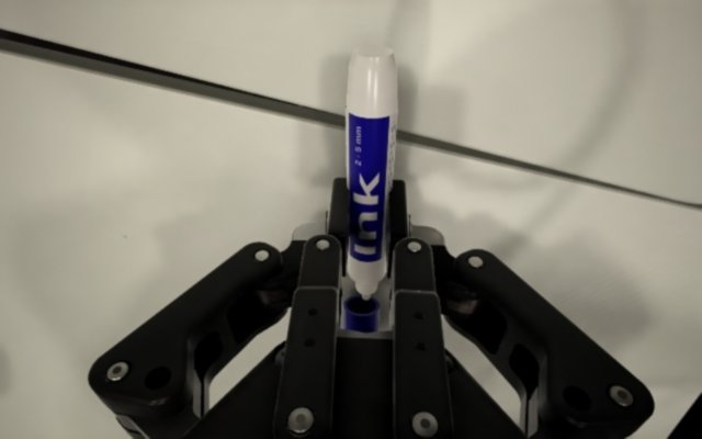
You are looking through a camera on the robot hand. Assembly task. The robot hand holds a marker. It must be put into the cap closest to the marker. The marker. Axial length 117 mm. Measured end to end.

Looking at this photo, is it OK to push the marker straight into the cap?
Not yet. Tilt the marker's back end 15.7° away from the camera, pivoting on its leading end. Shift the marker 2 mm left and 3 mm away from the camera. Then push it straight in.
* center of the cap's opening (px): [361, 305]
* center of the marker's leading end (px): [366, 296]
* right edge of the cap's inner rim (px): [376, 305]
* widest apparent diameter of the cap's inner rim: 29 px
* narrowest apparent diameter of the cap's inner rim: 17 px
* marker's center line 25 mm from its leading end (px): [367, 260]
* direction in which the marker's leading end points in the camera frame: [0.00, 0.78, 0.63]
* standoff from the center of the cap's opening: 7 mm
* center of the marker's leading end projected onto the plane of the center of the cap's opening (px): [365, 308]
